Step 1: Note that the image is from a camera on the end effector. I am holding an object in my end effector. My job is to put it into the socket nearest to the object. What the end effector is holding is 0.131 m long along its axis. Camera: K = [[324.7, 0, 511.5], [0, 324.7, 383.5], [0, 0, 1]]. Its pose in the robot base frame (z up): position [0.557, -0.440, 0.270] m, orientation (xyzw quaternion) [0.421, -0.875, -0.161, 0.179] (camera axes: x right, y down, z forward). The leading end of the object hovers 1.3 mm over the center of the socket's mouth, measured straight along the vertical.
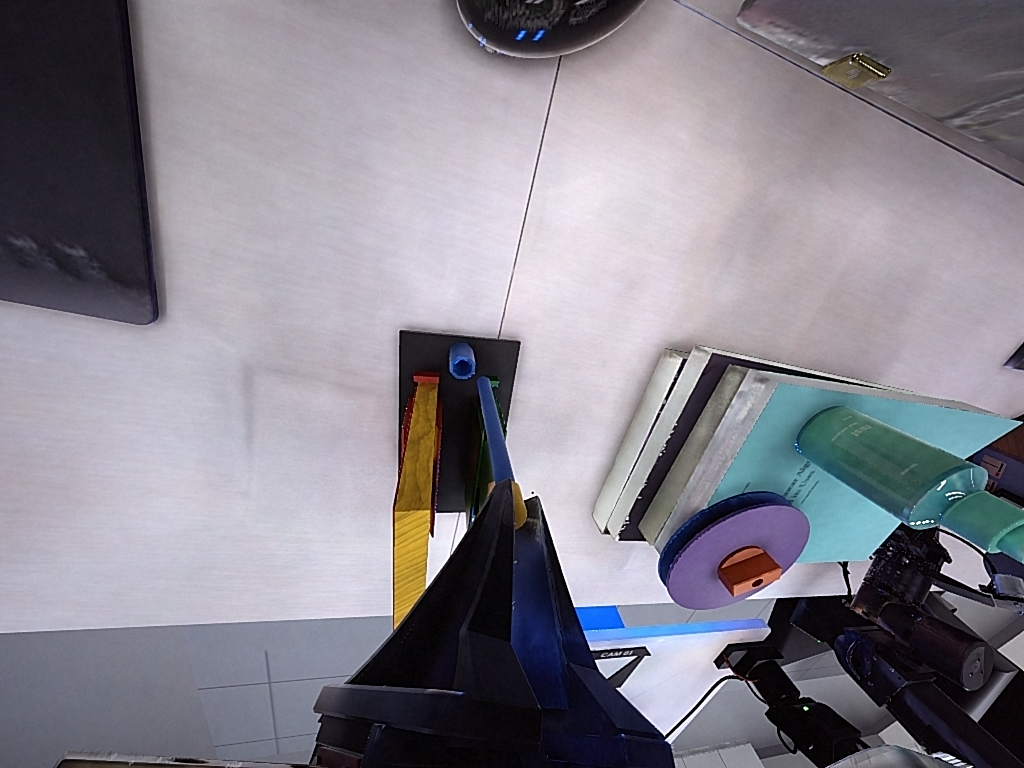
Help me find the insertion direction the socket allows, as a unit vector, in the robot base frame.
[0.00, 0.00, -1.00]
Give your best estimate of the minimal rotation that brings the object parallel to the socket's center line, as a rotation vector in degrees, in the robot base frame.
[1, 1, 0]
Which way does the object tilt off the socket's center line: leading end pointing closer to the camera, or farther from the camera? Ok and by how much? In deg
1° closer
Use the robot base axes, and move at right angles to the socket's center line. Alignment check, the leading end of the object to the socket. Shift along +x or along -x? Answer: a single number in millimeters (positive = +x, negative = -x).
17.2
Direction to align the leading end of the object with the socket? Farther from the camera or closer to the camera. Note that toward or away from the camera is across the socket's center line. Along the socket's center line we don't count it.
closer
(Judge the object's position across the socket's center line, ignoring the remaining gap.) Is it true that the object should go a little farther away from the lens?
No
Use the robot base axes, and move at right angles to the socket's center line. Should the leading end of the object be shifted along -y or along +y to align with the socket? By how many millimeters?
5.3 mm +y
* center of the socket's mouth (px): (462, 367)
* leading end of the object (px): (483, 380)
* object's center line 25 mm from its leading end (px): (486, 396)
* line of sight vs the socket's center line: 23°
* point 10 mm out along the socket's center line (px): (463, 373)
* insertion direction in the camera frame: [-0.18, -0.43, 0.88]
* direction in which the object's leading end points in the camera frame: [-0.17, -0.45, 0.88]
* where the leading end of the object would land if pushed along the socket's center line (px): (482, 379)
